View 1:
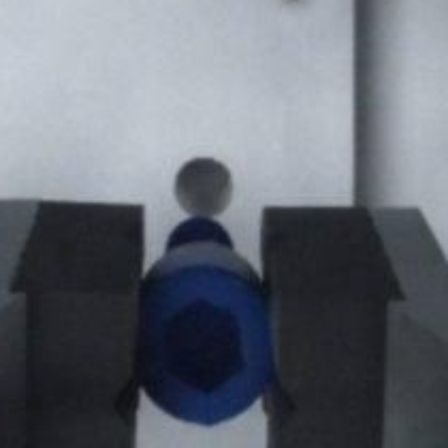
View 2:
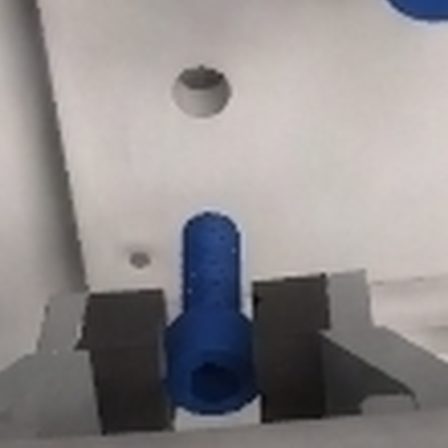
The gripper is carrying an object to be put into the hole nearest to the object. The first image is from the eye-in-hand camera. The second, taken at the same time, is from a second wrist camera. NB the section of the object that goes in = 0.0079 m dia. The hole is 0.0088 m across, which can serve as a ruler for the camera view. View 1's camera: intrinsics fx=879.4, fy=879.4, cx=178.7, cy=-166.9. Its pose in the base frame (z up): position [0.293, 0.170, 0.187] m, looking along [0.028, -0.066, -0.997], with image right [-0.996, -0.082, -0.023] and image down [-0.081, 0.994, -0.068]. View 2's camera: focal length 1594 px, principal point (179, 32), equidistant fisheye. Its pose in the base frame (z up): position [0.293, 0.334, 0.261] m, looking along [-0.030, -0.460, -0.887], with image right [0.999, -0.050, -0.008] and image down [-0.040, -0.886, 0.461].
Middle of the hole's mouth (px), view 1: (204, 187)
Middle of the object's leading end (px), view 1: (199, 252)
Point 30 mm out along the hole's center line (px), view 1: (205, 273)
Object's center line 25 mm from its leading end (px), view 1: (202, 332)
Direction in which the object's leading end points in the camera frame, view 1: [0.01, 0.19, 0.98]
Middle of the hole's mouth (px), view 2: (201, 93)
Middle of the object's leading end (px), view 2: (210, 233)
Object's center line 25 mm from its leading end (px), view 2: (212, 367)
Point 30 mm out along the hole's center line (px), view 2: (201, 202)
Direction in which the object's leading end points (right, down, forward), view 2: [0.00, -0.57, 0.82]
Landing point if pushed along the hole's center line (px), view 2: (208, 112)
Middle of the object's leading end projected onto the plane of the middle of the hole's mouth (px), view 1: (199, 164)
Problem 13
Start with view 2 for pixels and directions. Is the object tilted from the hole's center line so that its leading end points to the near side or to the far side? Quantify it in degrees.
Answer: Near side, 7 deg
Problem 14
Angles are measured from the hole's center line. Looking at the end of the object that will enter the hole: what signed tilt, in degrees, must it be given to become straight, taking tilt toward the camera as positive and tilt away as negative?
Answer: -7°
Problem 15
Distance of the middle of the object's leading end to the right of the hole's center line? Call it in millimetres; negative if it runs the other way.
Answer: 1
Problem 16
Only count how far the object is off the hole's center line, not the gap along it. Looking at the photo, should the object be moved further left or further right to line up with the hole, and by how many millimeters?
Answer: Further left, 1 mm
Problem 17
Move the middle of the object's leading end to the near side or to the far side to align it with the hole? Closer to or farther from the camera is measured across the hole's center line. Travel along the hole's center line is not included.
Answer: Near side
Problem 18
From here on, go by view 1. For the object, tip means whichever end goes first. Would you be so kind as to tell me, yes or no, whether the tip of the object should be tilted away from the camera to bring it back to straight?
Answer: No
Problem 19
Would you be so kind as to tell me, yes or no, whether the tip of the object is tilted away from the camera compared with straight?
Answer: Yes
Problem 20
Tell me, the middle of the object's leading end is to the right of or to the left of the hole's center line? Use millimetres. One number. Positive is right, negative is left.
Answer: -1
